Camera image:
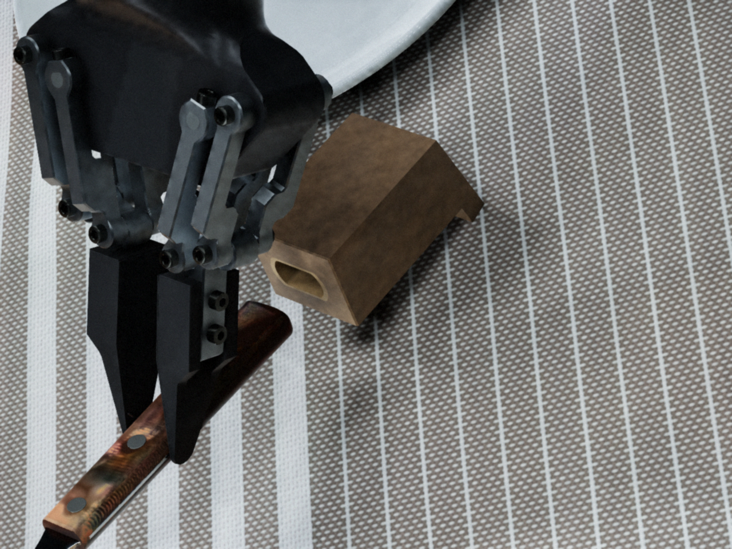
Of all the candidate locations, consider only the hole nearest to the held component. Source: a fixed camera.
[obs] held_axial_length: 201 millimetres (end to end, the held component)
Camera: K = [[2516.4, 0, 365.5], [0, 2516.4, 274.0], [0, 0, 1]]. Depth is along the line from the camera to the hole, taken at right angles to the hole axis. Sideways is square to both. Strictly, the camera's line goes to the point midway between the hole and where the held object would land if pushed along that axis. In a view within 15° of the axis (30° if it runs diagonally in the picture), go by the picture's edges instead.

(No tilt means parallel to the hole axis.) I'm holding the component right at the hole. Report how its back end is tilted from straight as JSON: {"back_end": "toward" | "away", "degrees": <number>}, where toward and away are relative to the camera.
{"back_end": "toward", "degrees": 5.8}

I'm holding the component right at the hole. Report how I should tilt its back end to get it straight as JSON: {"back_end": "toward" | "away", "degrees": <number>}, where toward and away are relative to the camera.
{"back_end": "away", "degrees": 5.8}

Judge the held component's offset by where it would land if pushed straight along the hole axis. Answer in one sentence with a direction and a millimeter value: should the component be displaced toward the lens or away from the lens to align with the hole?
It should be displaced 11 mm toward the lens.

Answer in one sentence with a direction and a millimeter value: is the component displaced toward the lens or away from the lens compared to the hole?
It is displaced 11 mm away from the lens.
